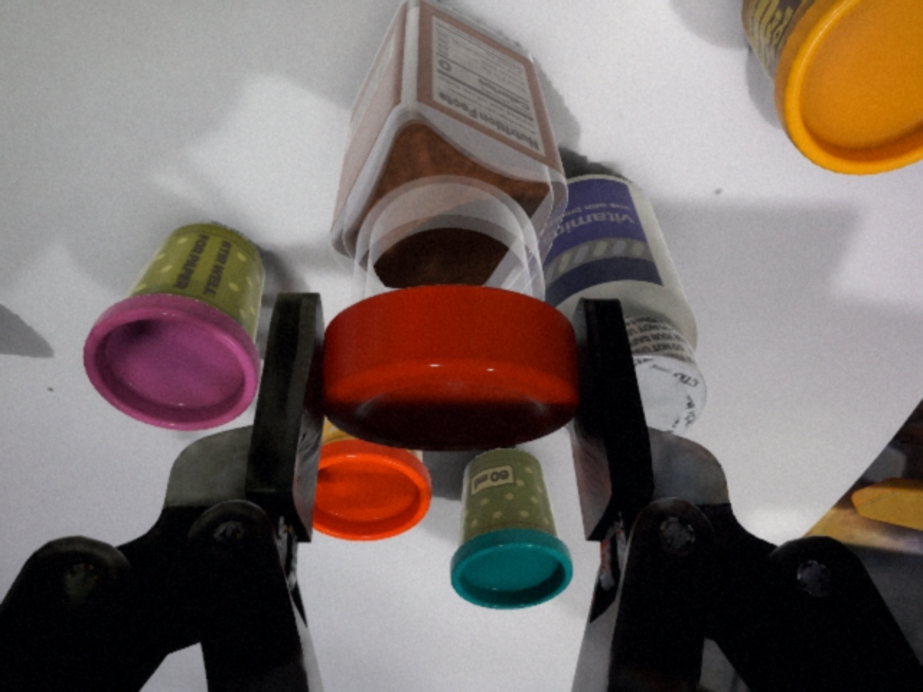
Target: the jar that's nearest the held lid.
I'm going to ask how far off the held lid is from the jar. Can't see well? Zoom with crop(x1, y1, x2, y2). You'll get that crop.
crop(290, 90, 790, 590)
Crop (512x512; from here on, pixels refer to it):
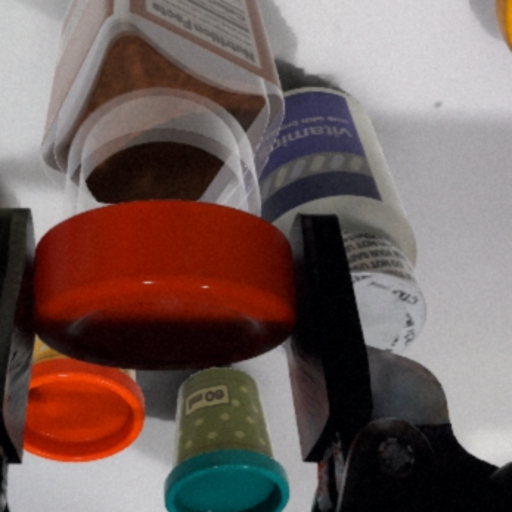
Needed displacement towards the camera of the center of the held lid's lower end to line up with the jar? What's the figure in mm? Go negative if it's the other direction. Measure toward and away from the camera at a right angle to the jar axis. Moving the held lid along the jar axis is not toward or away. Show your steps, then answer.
Leading end at [163, 260], jar at [162, 215]
Gap along the axis ≈ 16.3 mm
Pushed straight on, it lands at [162, 203]
Its miss has a component of 12.3 px closer to the camera
Scale that way ≈ 4.15 px/mm
Offset = 12.3 / 4.15 = 3.0 mm
Final answer: -3.0
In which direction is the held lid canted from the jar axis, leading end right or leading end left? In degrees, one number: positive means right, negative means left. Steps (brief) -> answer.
Leading end at [163, 260]
10 mm back along its center line: [164, 314]
If it were straight, that would be at [164, 300]
The difference has a component of 1.2 px left
At about 6.01 px/mm, that's 1.2 / 6.01 = 0.2 mm
Its rear end leans asin(0.2 / 10) = 1° that way, so its leading end points right
Final answer: 1
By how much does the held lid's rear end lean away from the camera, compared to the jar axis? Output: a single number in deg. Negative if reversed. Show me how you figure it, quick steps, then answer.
Leading end at [163, 260]
10 mm back along its center line: [164, 314]
If it were straight, that would be at [164, 300]
The difference has a component of 17.5 px farther from the camera
At about 4.26 px/mm, that's 17.5 / 4.26 = 4.1 mm
Its rear end leans asin(4.1 / 10) = 24° that way, so its leading end points closer to the camera
Final answer: 24
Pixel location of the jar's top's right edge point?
[262, 212]
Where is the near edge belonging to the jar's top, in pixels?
[159, 129]
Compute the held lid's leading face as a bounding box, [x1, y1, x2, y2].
[34, 198, 291, 305]
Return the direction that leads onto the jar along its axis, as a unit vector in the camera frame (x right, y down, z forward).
[-0.03, -0.66, 0.75]
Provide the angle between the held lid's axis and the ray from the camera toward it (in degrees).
66
